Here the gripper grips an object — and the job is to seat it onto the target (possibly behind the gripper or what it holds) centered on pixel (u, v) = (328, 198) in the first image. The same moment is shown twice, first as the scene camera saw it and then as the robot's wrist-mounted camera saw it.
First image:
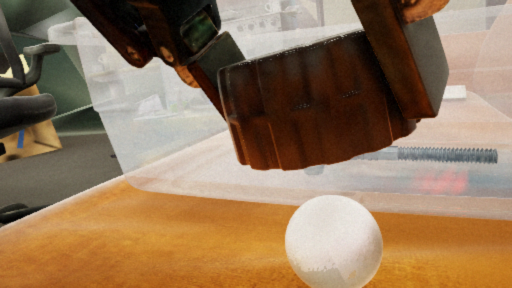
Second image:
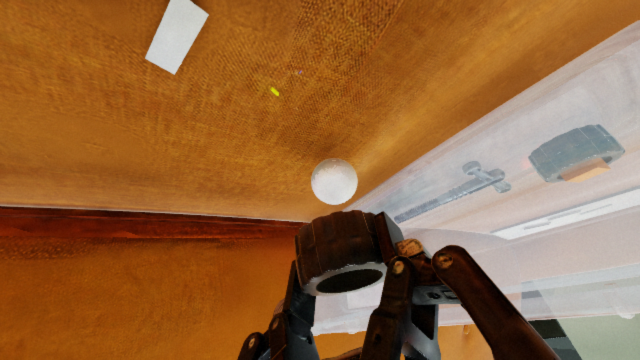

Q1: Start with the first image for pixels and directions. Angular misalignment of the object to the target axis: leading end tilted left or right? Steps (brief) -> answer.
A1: Leading end at (323, 136)
30 mm back along its center line: (303, 49)
If it were straight, that would be at (315, 46)
The difference has a component of 12.0 px left
At about 3.14 px/mm, that's 12.0 / 3.14 = 3.8 mm
Its tail end leans asin(3.8 / 30) = 7° that way, so its leading end points right
Answer: Right
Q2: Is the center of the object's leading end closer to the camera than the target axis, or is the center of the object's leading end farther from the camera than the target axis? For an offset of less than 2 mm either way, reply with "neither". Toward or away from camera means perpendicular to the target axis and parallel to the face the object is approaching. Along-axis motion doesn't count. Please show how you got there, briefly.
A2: The first image: leading end at (323, 136), target at (328, 198)
The second image: leading end at (338, 234), target at (339, 201)
Let g be the gap along the axis, d the offset away from the first image's camera, and s the offset to the right in the first image
s ≈ 0.4 mm
In the first image it looks 21.0 mm out along the axis: 0.93 g + 0.36 d = 21.0
In the second image it looks -6.4 mm across the axis (right is positive): 0.86 d - 0.51 s = -6.4
Solving: g = 25.4 mm, d = -7.2 mm
Answer: Closer
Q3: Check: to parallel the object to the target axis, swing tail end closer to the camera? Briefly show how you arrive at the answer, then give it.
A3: If it were straight, the object would be seen about 79° from end-on
It's seen about 75° from end-on
Its tail end leans 79 - 75 = 4° closer to the camera, so its leading end points farther from the camera
Answer: No
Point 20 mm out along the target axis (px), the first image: (323, 147)
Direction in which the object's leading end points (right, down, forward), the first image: [0.26, 0.94, 0.24]
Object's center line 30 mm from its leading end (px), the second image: (348, 279)
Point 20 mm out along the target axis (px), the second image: (345, 226)
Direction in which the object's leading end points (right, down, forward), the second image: [-0.16, -0.75, 0.64]
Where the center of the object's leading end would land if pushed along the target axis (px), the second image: (330, 201)
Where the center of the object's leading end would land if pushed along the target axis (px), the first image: (330, 206)
